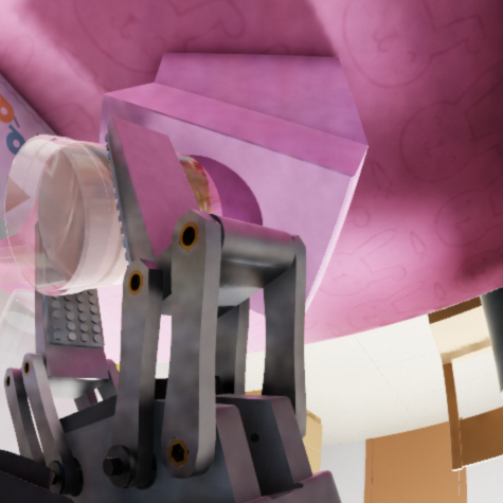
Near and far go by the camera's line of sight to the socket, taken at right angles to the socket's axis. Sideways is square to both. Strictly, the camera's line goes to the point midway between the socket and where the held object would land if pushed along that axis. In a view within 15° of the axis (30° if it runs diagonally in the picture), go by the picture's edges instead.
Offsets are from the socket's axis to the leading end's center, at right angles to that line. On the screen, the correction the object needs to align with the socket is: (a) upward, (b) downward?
(b) downward

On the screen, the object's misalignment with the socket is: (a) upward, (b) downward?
(a) upward

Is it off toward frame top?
Yes

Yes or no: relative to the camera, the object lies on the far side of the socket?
Yes

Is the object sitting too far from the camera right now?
Yes

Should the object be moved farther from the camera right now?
No

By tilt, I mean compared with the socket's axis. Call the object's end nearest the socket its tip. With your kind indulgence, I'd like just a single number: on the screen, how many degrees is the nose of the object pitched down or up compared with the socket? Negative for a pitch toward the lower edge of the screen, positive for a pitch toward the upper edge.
-22°
